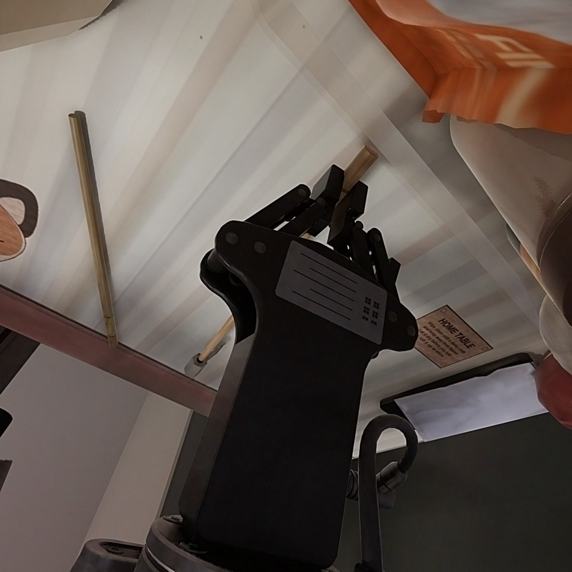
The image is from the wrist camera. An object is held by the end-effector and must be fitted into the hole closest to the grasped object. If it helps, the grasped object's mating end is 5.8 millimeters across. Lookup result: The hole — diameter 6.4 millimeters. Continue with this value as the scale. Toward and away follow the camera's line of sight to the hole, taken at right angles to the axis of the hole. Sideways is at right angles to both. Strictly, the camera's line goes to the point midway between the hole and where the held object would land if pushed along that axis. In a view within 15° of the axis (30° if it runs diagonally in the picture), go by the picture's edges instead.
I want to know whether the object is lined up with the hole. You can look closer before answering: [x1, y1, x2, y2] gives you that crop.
[150, 320, 250, 420]
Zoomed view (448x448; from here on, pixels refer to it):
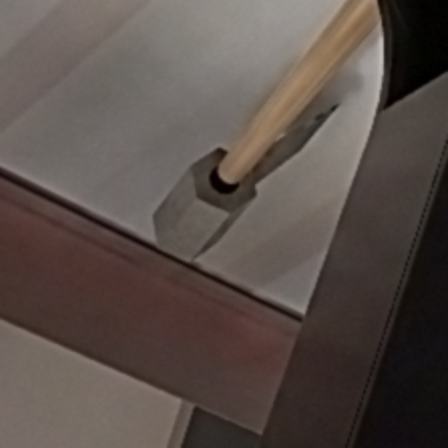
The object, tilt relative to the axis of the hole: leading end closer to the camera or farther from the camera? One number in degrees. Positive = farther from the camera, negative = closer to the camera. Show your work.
If it were straight, the object would be seen about 32° from end-on
It's seen about 28° from end-on
Its back end leans 32 - 28 = 4° closer to the camera, so its leading end points farther from the camera
So: 4
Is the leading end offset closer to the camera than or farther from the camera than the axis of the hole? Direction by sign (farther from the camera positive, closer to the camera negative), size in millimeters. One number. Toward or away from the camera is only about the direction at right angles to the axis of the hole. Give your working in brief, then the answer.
Leading end at (230, 171), hole at (224, 179)
Gap along the axis ≈ 1.4 mm
Pushed straight in, it lands at (228, 174)
Its miss has a component of 6.5 px farther from the camera
Scale that way ≈ 4.25 px/mm
Offset = 6.5 / 4.25 = 1.5 mm
So: 1.5
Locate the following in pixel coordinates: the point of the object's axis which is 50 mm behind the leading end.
(315, 68)
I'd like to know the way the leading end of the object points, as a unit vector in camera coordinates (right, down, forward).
[-0.49, 0.54, 0.68]
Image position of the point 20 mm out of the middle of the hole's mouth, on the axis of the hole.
(259, 136)
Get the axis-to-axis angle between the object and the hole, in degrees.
4°
